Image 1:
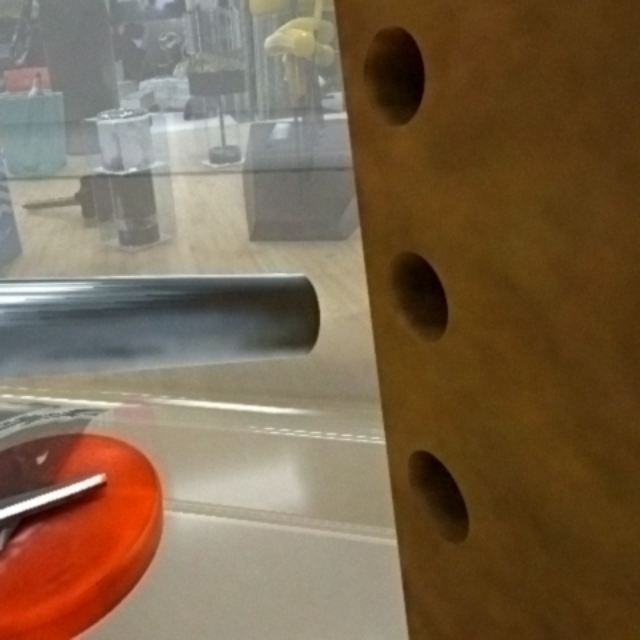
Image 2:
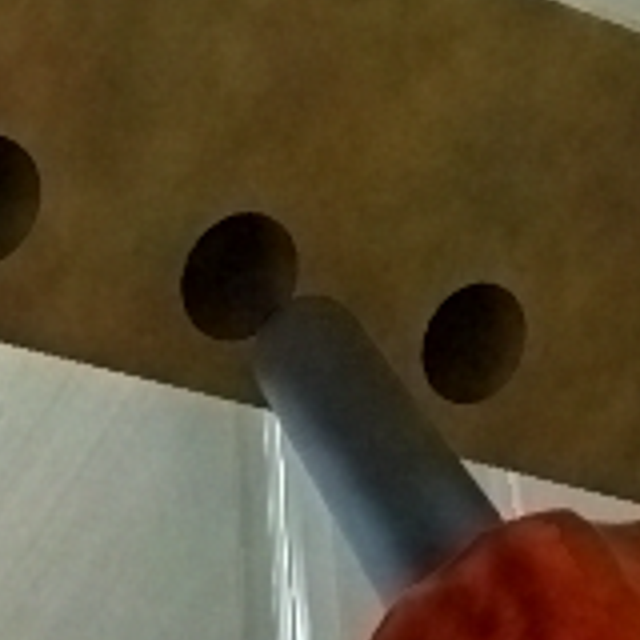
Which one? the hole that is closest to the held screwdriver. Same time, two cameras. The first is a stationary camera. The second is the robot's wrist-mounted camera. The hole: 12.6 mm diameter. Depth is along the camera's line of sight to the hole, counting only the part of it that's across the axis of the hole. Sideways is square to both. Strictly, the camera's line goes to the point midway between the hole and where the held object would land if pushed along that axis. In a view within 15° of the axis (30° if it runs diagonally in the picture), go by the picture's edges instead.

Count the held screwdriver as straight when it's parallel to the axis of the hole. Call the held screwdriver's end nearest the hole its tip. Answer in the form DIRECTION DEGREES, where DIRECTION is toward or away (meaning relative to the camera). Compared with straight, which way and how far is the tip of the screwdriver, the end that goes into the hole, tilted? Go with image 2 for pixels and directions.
away 9

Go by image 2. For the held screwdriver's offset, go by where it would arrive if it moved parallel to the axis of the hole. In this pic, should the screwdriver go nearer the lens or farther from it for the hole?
Farther

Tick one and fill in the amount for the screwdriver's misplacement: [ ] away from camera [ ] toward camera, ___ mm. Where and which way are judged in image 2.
Toward camera, 2.0 mm

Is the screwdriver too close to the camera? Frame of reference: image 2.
Yes.
